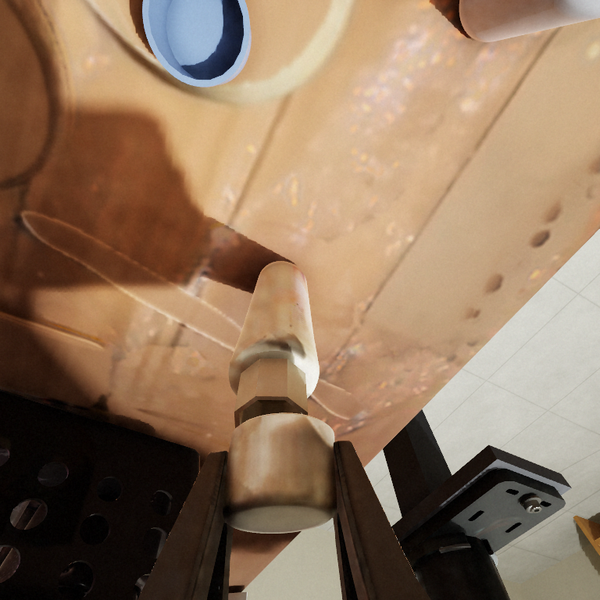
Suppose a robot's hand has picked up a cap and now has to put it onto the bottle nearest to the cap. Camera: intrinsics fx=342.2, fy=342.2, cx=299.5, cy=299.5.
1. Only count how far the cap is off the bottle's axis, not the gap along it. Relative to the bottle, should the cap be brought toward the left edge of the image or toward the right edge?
It should be brought toward the left edge.
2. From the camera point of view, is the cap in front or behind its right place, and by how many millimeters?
In front, 2.7 mm
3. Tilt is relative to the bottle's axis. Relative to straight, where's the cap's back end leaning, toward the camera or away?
It's leaning away from the camera.
